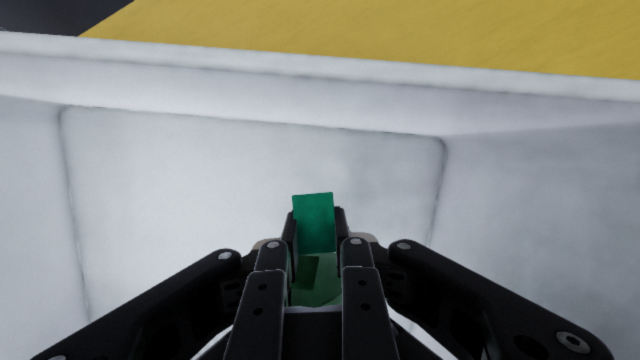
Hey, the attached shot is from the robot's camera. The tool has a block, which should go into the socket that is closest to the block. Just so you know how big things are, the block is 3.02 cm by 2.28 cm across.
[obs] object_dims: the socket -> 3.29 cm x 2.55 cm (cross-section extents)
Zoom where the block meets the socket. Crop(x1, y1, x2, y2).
crop(220, 160, 390, 330)
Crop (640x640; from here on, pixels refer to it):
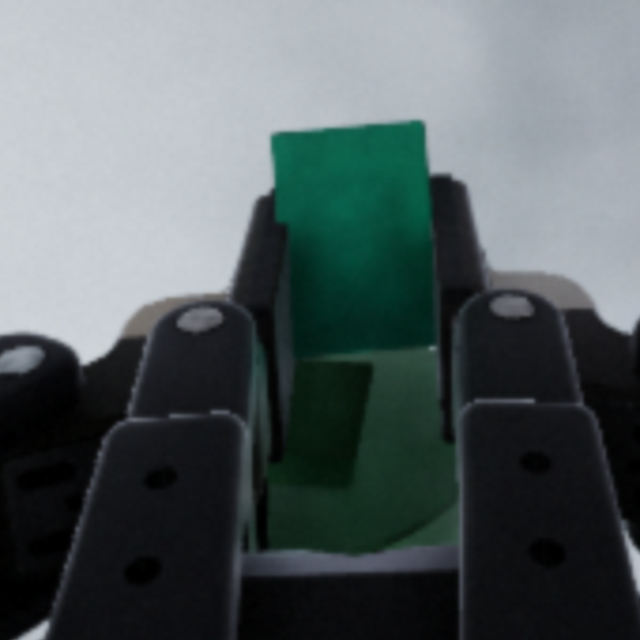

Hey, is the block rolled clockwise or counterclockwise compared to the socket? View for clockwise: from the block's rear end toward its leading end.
counterclockwise

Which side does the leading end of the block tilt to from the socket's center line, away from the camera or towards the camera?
towards

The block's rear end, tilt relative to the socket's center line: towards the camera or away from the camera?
away

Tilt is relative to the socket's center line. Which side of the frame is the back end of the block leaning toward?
Left

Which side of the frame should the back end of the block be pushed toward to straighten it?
Right

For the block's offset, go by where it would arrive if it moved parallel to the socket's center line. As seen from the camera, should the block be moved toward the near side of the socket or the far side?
near

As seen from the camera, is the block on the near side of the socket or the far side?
far

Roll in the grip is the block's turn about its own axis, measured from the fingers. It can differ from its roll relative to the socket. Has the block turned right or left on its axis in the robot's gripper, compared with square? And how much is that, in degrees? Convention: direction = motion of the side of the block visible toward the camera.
left, 0.8 degrees

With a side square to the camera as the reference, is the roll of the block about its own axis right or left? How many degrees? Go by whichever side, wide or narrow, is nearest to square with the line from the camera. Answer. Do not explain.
left, 2.5 degrees

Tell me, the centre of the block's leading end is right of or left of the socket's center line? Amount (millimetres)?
right, 13.7 mm

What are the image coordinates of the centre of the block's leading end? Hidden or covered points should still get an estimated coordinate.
(368, 330)

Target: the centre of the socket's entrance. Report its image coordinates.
(283, 414)

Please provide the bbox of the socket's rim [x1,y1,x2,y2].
[170, 355, 374, 489]

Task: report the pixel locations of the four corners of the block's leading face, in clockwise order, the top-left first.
(306, 317), (434, 306), (445, 346), (287, 360)

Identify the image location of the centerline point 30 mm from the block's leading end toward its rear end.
(352, 143)

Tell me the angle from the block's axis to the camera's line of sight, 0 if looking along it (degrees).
78.1 degrees

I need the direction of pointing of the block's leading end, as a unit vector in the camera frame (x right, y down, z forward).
[0.09, 0.99, -0.07]

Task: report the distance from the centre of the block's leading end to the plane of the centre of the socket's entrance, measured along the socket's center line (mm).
11.2 mm

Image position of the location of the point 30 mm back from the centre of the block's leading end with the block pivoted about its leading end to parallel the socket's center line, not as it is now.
(368, 151)

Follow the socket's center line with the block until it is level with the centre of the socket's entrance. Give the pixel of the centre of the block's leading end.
(368, 393)
